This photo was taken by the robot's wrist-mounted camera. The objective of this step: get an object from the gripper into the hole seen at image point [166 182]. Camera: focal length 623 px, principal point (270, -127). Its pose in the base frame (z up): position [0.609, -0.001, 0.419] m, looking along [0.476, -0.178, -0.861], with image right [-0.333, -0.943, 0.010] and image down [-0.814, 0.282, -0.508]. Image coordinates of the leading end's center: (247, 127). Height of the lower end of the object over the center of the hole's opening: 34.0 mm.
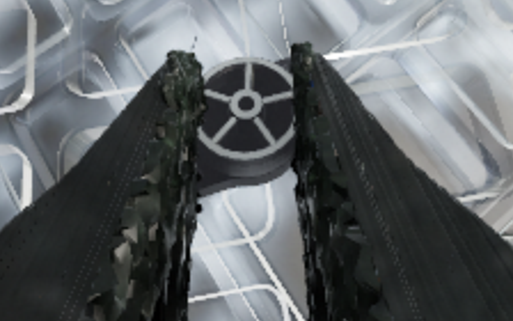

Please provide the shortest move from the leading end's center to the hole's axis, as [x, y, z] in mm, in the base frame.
[0.5, 18.0, 0.0]

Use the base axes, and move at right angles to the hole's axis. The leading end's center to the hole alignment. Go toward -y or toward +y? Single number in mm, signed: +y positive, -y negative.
18.0

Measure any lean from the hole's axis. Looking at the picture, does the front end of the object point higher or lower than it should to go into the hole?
lower

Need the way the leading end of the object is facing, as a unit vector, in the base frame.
[-0.36, 0.11, -0.93]

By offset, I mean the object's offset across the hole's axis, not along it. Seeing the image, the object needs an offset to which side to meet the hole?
The left

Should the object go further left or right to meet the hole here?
left

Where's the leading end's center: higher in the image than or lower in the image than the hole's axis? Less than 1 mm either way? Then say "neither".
higher

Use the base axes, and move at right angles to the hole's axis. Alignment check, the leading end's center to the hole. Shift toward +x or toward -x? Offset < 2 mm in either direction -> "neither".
neither
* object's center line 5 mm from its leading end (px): (246, 109)
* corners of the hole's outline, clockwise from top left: (61, 131), (258, 97), (279, 238), (60, 280)
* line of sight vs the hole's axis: 9°
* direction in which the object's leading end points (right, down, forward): [0.01, 0.79, 0.61]
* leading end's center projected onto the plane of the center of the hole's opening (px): (250, 153)
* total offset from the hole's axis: 18.0 mm
